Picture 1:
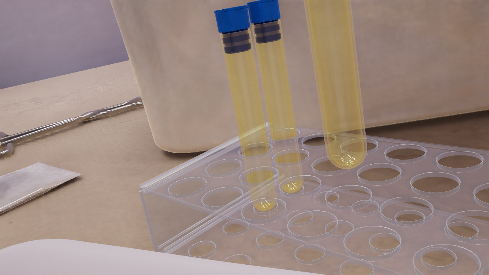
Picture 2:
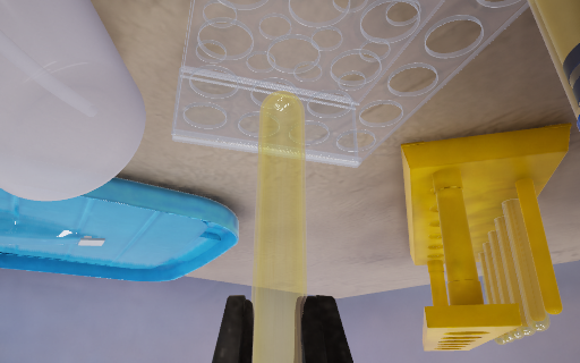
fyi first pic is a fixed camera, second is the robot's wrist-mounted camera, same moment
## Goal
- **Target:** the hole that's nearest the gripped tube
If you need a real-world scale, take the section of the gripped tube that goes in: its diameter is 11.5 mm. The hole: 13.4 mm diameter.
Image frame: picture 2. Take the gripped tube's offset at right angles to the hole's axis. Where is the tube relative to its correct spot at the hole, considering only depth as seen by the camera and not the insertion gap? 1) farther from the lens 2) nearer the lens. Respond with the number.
1
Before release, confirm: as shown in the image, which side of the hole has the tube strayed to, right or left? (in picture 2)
Left
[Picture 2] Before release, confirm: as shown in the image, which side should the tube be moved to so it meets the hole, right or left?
Right
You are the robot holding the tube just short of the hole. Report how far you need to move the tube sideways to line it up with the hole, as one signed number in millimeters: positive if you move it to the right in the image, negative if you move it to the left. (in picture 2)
+2.9 mm
